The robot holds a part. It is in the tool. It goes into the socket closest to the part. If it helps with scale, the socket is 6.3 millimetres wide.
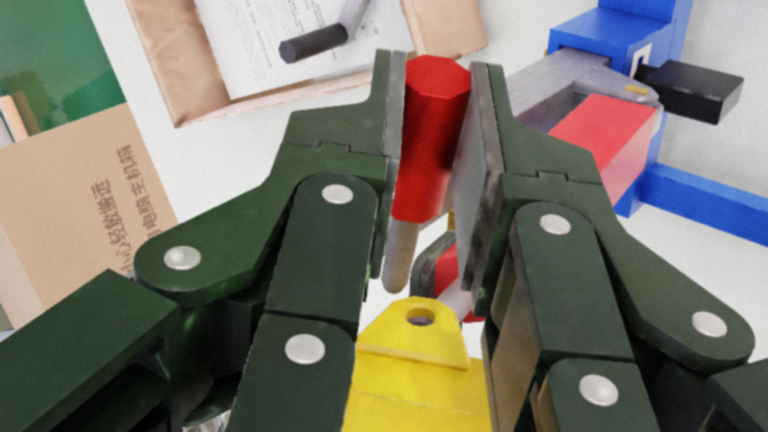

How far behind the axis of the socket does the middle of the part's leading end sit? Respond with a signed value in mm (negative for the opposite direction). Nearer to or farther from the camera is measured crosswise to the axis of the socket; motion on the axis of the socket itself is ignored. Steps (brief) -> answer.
Leading end at (393, 286), socket at (420, 315)
Gap along the axis ≈ 2.4 mm
Pushed straight in, it lands at (392, 295)
Its miss has a component of 18.0 px away from the viewer
Scale that way ≈ 2.77 px/mm
Offset = 18.0 / 2.77 = 6.5 mm
Answer: 6.5
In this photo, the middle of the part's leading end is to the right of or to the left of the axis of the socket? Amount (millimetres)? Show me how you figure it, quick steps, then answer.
Leading end at (393, 286), socket at (420, 315)
Gap along the axis ≈ 2.4 mm
Pushed straight in, it lands at (392, 295)
Its miss has a component of 29.3 px to the left
Scale that way ≈ 4.61 px/mm
Offset = 29.3 / 4.61 = 6.4 mm
Answer: left, 6.4 mm
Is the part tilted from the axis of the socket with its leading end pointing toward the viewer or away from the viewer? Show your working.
If it were straight, the part would be seen about 55° from end-on
It's seen about 41° from end-on
Its tail end leans 55 - 41 = 14° toward the viewer, so its leading end points away from the viewer
Answer: away
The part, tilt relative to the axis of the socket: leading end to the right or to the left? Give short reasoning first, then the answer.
Leading end at (393, 286)
50 mm back along its center line: (430, 103)
If it were straight, that would be at (404, 67)
The difference has a component of 28.5 px to the right
At about 5.52 px/mm, that's 28.5 / 5.52 = 5.2 mm
Its tail end leans asin(5.2 / 50) = 6° that way, so its leading end points to the left
Answer: left
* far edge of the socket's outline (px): (421, 305)
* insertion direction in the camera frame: [-0.04, 0.86, 0.50]
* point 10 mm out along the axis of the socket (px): (423, 276)
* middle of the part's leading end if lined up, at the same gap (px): (421, 305)
